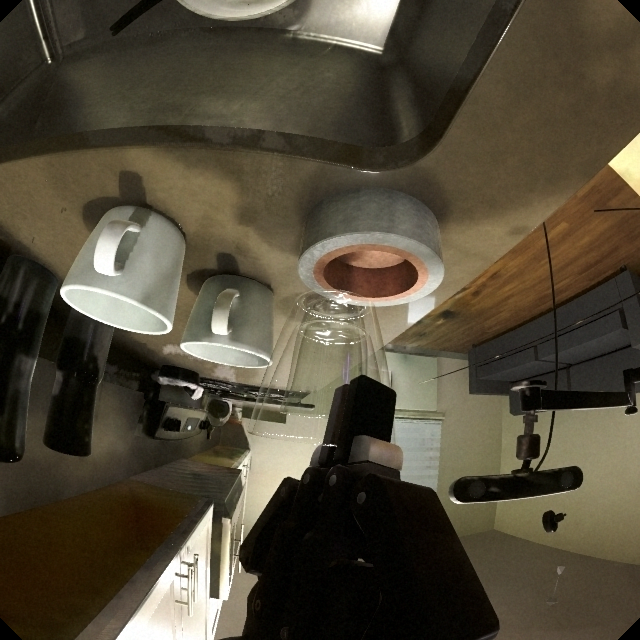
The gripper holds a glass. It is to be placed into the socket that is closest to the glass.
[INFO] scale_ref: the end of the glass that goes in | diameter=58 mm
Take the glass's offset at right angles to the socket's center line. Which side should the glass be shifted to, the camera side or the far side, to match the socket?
The far side, 7.5 mm.
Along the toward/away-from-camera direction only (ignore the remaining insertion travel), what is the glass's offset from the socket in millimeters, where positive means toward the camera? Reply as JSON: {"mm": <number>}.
{"mm": 7.5}
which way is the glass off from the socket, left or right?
left
